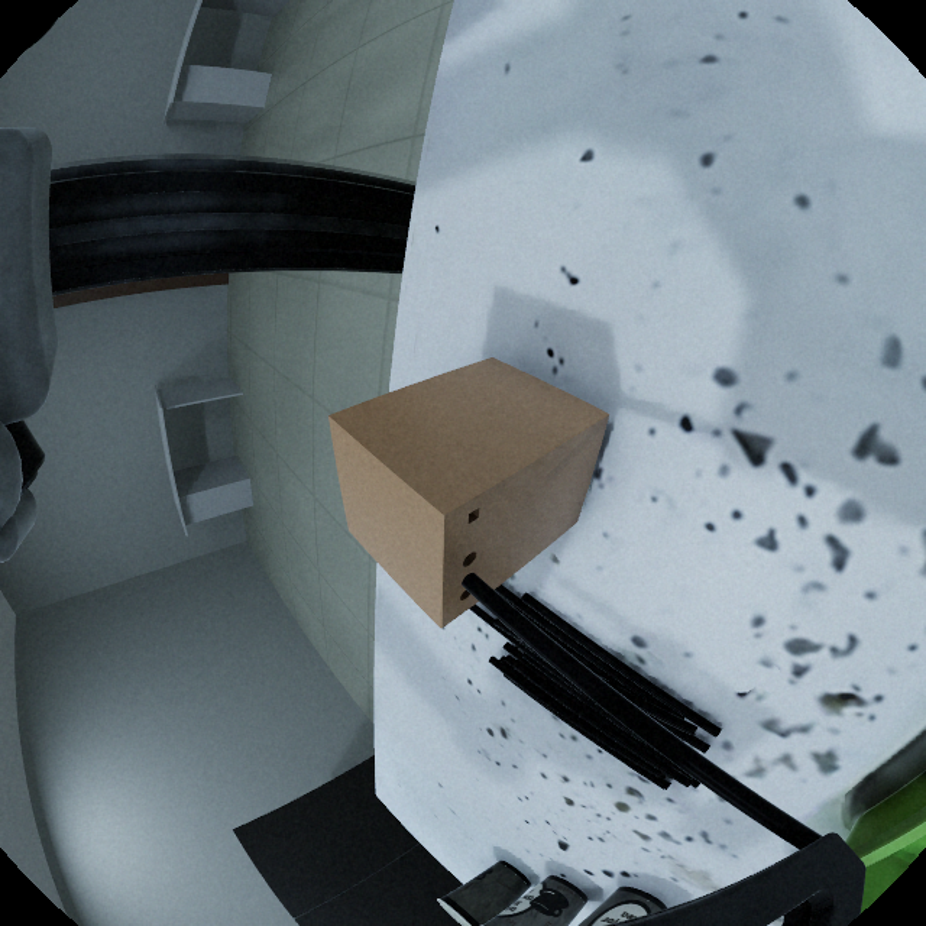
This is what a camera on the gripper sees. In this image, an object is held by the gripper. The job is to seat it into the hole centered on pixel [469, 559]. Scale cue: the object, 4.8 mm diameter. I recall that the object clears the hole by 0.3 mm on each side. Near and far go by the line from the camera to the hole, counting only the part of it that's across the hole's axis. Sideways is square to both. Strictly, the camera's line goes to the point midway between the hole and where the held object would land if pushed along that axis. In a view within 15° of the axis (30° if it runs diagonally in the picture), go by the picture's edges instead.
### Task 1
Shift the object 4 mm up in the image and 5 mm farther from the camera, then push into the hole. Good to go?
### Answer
No. Tilt the object's rear end 9° farther from the camera, pivoting on its leading end. Then make that move, and guide it straight in.
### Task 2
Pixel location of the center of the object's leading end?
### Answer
[468, 579]
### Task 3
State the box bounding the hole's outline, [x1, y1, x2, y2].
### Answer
[462, 551, 476, 566]
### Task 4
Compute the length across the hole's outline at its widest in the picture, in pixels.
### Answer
19 px
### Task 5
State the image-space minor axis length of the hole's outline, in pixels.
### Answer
8 px
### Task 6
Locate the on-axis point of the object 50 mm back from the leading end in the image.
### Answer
[614, 703]
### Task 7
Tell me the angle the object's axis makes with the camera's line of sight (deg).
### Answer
58°
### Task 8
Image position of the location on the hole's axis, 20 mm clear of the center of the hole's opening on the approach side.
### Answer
[521, 602]
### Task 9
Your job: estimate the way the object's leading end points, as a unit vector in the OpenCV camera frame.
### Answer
[-0.62, -0.40, 0.68]
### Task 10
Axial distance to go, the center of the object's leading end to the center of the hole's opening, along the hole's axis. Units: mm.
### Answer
6 mm
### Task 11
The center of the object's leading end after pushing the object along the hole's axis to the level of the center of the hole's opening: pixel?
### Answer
[453, 565]
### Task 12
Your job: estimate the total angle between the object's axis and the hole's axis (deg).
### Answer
9°
